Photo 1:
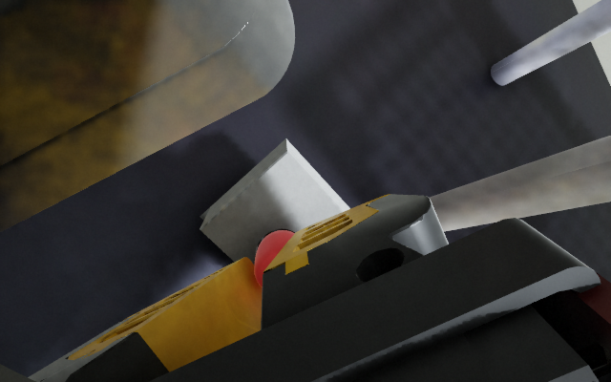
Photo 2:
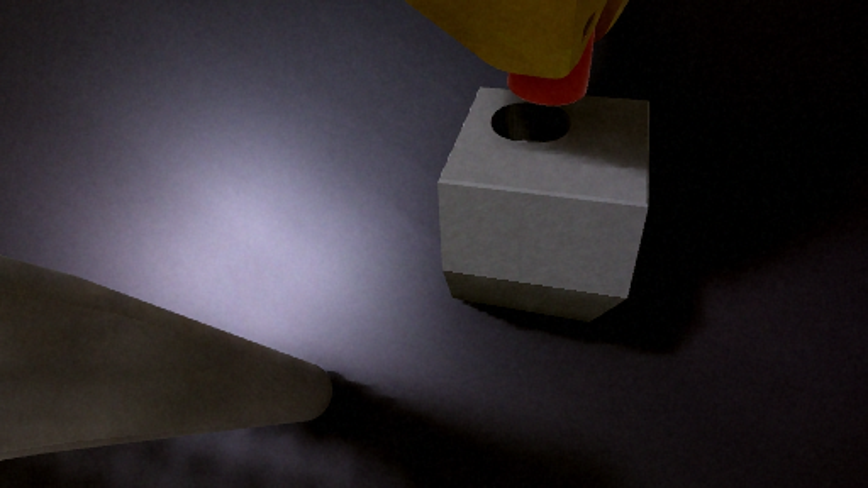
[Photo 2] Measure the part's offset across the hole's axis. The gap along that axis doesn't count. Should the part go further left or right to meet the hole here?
left
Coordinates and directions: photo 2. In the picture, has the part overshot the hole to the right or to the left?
It has overshot to the right.
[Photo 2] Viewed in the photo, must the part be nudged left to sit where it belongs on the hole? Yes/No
Yes
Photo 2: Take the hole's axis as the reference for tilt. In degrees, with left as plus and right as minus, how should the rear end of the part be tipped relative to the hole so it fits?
+4°
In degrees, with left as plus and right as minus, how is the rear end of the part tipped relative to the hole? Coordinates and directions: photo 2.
-4°
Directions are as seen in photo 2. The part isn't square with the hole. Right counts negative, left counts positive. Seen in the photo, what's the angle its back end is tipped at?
-4°
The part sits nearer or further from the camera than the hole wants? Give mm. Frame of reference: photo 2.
Nearer, 3.6 mm.
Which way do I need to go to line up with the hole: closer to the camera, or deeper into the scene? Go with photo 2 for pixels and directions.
Deeper into the scene.
